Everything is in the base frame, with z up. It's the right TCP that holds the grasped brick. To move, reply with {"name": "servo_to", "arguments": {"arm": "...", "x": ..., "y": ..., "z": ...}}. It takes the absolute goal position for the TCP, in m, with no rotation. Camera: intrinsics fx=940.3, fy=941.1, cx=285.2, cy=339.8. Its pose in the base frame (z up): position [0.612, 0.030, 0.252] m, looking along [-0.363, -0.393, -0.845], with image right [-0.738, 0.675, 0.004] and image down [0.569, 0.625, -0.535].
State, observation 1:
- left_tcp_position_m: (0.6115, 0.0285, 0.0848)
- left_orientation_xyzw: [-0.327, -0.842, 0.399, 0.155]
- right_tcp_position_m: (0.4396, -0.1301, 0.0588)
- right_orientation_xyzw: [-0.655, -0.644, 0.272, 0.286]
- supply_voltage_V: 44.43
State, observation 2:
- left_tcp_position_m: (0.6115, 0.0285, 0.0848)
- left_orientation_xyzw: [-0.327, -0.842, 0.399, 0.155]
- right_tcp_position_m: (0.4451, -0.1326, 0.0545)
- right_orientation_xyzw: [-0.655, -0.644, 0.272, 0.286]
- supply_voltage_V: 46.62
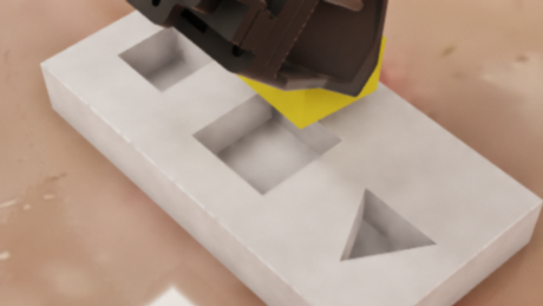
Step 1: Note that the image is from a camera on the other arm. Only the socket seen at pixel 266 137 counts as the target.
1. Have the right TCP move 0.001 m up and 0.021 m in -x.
{"name": "servo_to", "arguments": {"arm": "right", "x": 0.4241, "y": -0.1326, "z": 0.0555}}
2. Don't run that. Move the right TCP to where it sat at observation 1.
{"name": "servo_to", "arguments": {"arm": "right", "x": 0.4396, "y": -0.1301, "z": 0.0588}}
